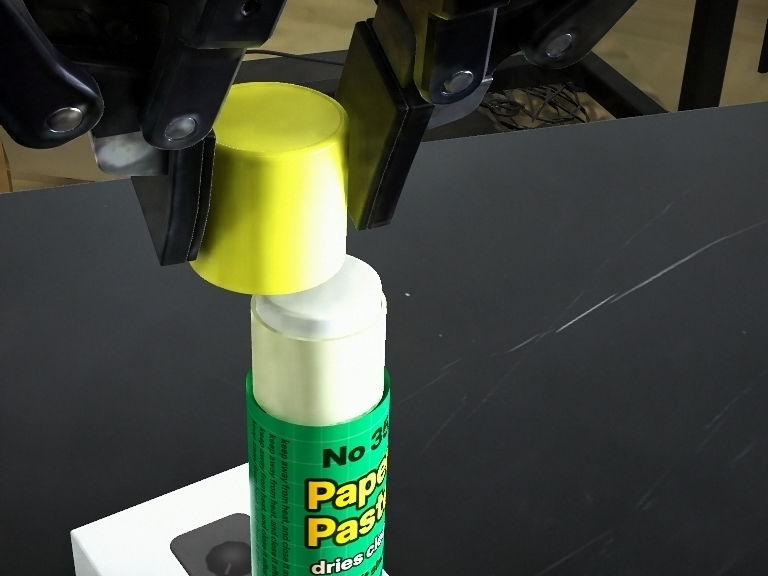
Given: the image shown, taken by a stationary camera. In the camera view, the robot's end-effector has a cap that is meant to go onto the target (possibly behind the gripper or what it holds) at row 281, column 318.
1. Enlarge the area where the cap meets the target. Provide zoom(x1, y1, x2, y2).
zoom(40, 50, 460, 470)
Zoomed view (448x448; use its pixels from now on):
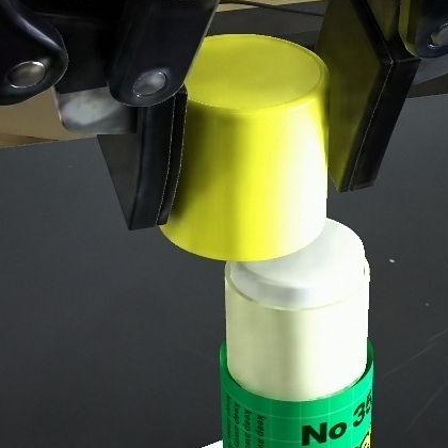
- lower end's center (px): (241, 214)
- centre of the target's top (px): (297, 246)
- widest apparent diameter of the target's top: 134 px
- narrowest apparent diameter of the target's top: 72 px
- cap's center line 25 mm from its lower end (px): (242, 91)
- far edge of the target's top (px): (296, 211)

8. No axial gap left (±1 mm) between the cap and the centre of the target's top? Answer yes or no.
no
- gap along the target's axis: 8 mm
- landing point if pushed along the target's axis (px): (242, 252)

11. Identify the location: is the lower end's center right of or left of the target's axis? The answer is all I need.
left

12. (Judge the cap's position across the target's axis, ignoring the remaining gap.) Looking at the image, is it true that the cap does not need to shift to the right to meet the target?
No

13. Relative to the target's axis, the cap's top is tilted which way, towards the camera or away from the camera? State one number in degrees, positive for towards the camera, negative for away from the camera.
+1

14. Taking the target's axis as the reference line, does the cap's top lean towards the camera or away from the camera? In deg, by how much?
towards, 1 degree

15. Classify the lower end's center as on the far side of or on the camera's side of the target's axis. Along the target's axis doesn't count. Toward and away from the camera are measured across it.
camera's side

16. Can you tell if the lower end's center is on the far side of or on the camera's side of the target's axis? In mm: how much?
camera's side, 2 mm
